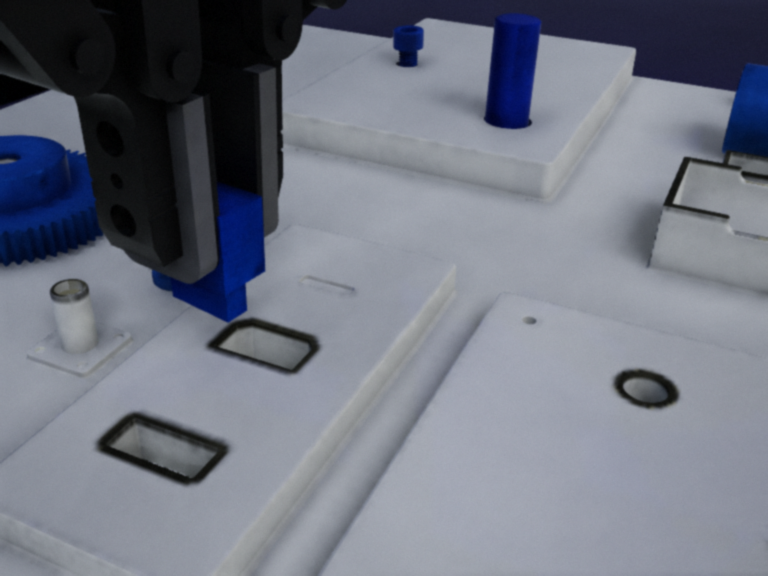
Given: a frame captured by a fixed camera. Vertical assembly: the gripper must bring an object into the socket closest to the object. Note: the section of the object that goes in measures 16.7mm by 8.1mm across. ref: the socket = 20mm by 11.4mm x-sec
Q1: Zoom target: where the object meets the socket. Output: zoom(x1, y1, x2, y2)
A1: zoom(10, 180, 310, 480)
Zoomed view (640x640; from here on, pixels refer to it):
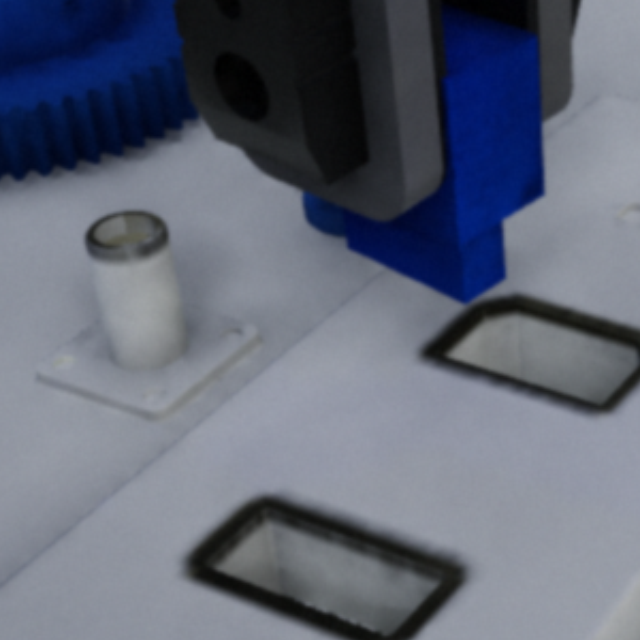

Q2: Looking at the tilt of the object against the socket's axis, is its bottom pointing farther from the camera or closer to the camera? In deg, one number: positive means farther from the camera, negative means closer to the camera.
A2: -1

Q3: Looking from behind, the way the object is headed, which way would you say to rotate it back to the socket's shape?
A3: Counterclockwise.

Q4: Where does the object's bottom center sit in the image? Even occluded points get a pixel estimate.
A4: [432, 259]

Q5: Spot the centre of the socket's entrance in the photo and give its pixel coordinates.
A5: [547, 348]

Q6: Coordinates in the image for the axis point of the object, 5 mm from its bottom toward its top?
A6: [429, 217]

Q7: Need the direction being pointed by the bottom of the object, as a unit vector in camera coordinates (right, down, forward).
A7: [-0.03, 0.85, 0.52]

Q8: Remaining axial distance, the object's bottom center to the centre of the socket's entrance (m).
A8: 0.011 m

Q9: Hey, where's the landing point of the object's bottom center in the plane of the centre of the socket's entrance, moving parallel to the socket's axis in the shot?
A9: [442, 349]
